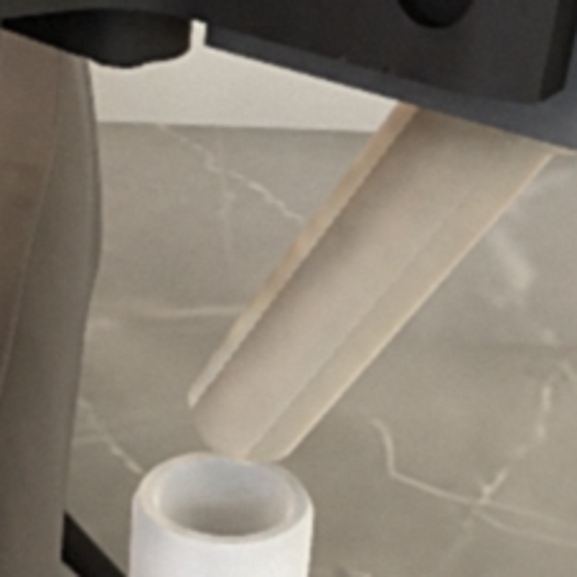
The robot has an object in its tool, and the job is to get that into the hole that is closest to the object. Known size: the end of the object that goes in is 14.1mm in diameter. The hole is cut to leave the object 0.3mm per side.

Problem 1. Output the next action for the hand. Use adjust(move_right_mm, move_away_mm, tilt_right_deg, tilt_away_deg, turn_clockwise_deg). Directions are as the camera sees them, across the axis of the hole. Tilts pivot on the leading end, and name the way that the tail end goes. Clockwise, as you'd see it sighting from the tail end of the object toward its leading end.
adjust(-0.3, 0.4, -25, 16, 0)
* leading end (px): [231, 424]
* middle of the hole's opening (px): [223, 495]
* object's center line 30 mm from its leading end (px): [382, 226]
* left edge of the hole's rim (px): [154, 491]
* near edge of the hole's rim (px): [221, 534]
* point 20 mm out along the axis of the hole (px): [235, 330]
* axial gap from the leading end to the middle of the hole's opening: 9.2 mm
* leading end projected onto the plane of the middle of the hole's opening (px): [226, 497]
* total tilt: 29°
